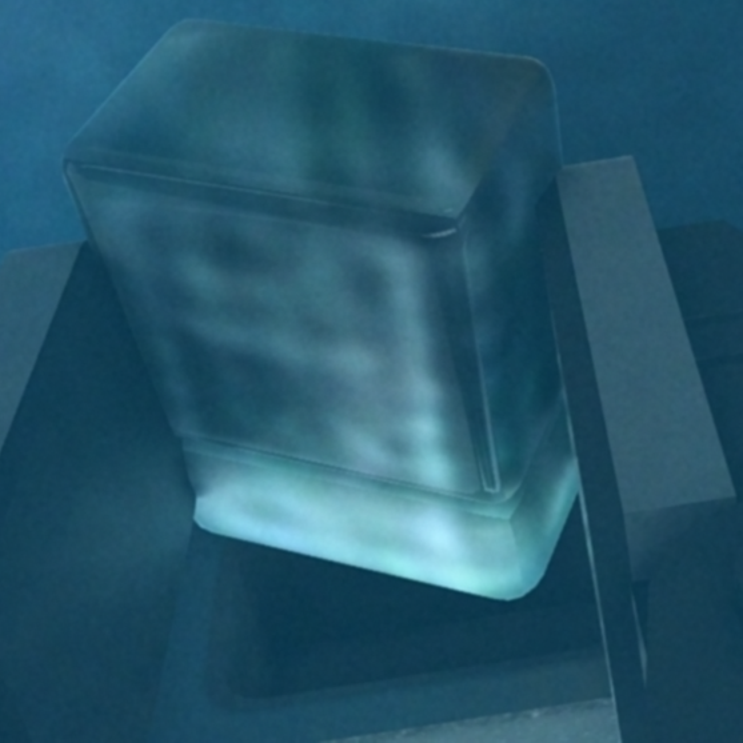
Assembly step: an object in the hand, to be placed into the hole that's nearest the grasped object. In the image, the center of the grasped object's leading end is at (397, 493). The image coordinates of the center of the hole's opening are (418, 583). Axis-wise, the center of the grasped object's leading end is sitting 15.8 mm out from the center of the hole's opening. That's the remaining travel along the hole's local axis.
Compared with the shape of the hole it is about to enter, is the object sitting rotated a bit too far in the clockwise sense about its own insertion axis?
Yes
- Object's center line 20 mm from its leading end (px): (349, 300)
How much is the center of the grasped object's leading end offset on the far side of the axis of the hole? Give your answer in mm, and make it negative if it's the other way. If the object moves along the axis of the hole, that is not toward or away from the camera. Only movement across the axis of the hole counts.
-8
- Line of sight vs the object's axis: 41°
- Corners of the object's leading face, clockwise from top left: (284, 387), (600, 449), (530, 619), (190, 538)
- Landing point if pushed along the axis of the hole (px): (430, 646)
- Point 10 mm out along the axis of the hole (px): (398, 491)
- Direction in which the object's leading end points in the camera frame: [0.10, 0.72, 0.68]
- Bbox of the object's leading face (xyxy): [190, 387, 600, 619]
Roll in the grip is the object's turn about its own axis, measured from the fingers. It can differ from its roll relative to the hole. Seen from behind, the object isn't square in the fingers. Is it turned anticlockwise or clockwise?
clockwise
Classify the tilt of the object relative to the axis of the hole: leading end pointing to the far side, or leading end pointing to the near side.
Far side
